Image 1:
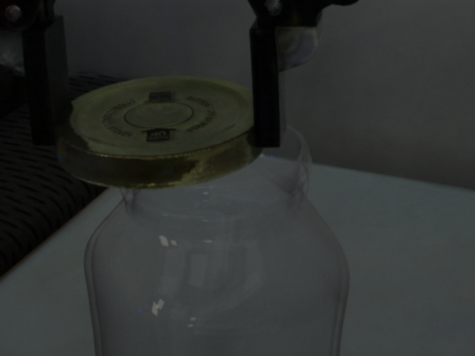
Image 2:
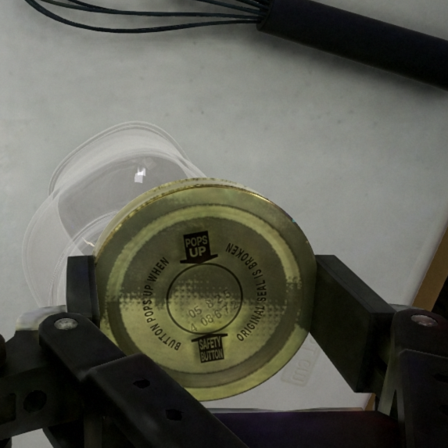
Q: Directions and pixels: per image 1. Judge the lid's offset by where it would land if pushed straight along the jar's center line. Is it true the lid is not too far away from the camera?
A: Yes
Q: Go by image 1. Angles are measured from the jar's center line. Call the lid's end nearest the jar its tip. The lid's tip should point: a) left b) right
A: a
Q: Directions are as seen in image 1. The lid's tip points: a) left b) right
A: b
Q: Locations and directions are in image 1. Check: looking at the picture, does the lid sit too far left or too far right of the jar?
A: Too far left
